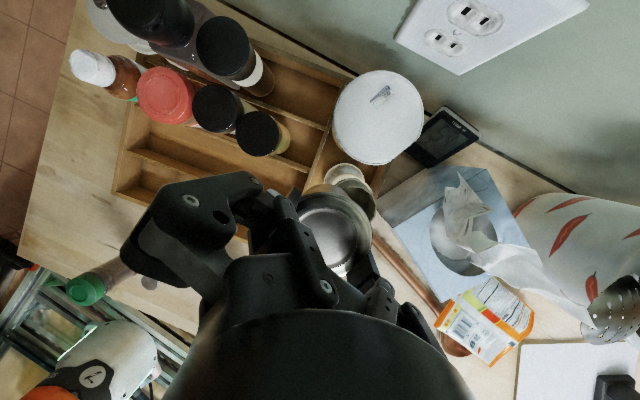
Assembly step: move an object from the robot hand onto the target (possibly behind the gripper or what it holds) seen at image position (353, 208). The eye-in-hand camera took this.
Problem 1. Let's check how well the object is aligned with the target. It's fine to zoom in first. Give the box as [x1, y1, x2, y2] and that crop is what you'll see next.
[250, 100, 450, 300]
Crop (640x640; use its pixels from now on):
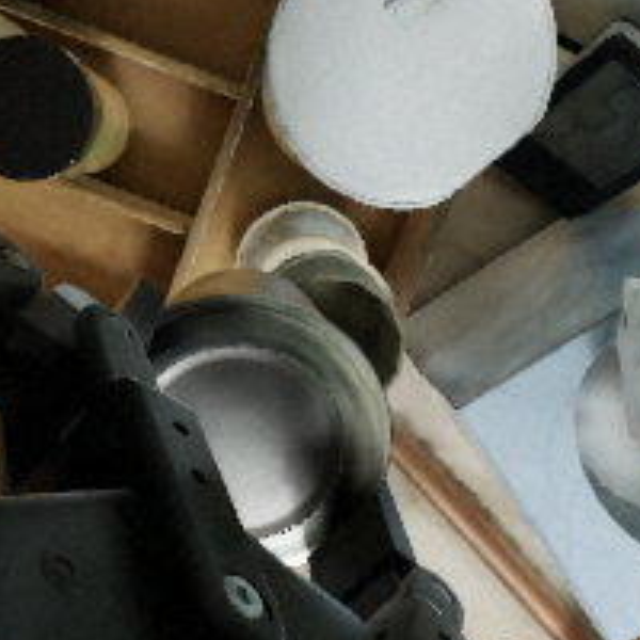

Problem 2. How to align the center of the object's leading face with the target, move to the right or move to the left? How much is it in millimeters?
Right, 26 mm

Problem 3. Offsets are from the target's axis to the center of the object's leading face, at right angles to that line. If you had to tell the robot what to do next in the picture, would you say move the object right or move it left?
I'd say move it right.

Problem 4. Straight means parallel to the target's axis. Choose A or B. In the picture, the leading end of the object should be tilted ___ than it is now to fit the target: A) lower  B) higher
A
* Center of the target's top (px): [331, 347]
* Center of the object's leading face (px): [238, 351]
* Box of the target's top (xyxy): [257, 274, 405, 417]
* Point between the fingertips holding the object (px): [237, 406]
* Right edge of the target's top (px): [406, 348]

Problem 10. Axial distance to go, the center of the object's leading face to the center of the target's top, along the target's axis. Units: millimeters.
Unclear from this far: roughly 0 to 17 mm. A closer look would settle it.
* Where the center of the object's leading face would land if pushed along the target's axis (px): [239, 345]
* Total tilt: 5 degrees
